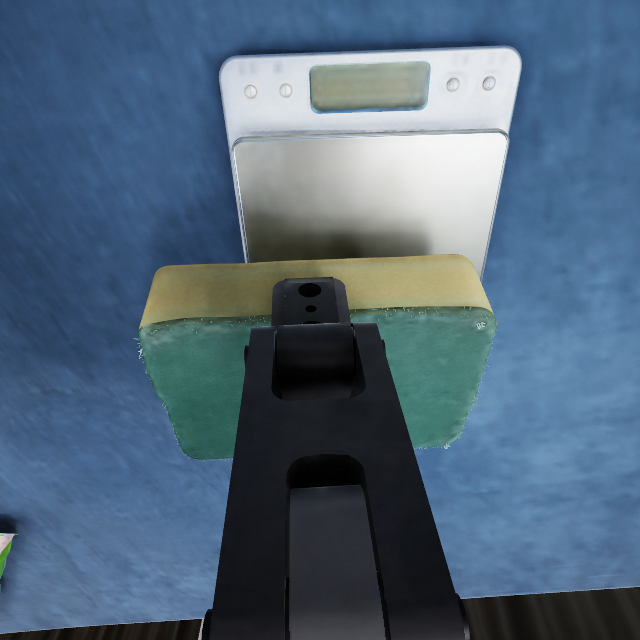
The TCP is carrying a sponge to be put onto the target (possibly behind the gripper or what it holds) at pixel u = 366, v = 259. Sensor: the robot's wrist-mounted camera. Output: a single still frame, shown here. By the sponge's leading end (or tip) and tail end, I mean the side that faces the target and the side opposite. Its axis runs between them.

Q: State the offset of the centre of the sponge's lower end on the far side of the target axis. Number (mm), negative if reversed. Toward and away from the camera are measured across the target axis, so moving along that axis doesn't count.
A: +17
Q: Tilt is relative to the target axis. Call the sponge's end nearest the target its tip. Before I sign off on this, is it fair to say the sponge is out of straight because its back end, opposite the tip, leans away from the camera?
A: Yes
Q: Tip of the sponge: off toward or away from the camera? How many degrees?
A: Toward, 6°
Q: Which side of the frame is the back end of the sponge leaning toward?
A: Right
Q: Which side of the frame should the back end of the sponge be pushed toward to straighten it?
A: Left
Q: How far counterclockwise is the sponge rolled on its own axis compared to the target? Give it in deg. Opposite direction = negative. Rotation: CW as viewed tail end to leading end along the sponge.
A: -1
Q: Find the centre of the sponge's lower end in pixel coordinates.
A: (318,336)
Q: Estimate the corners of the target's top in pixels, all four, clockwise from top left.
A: (227,137), (514,128), (469,350), (258,354)
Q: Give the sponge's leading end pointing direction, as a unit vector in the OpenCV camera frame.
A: [-0.05, -0.64, 0.77]
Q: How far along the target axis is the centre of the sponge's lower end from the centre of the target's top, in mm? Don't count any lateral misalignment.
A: 29 mm
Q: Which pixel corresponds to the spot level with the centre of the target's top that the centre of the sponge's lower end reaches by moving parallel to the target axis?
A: (319,297)
